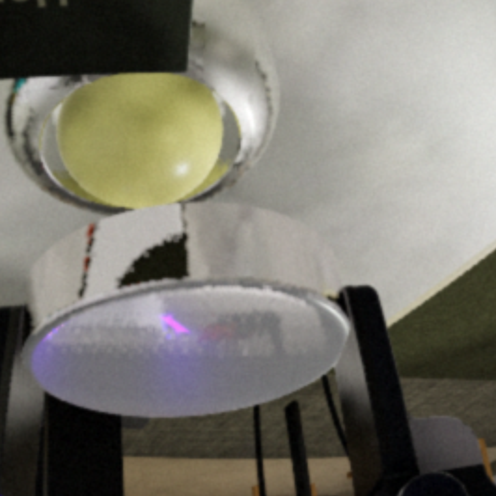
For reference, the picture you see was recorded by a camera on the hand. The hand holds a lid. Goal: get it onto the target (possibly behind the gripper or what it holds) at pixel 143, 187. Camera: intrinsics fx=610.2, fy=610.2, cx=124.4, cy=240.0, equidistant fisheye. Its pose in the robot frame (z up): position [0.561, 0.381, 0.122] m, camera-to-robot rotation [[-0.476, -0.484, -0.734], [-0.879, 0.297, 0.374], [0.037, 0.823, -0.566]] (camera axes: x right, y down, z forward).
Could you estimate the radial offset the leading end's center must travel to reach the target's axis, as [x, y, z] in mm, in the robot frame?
[0.0, 6.9, 0.0]
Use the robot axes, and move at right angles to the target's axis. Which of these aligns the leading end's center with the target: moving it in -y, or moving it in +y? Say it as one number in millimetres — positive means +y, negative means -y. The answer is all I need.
7
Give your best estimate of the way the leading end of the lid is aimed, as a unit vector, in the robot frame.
[-0.01, -0.01, -1.00]
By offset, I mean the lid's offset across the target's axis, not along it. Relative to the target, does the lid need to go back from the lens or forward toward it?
Back from the lens, 3 mm.
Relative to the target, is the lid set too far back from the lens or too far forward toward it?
Too far forward toward the lens, 3 mm.
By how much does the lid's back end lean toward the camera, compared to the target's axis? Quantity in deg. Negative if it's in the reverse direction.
0
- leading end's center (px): (182, 299)
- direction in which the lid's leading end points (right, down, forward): [-0.03, -0.82, 0.57]
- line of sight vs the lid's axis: 61°
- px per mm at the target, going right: 4.2
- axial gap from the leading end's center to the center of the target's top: 32 mm
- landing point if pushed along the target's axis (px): (170, 177)
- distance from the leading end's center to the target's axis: 7 mm
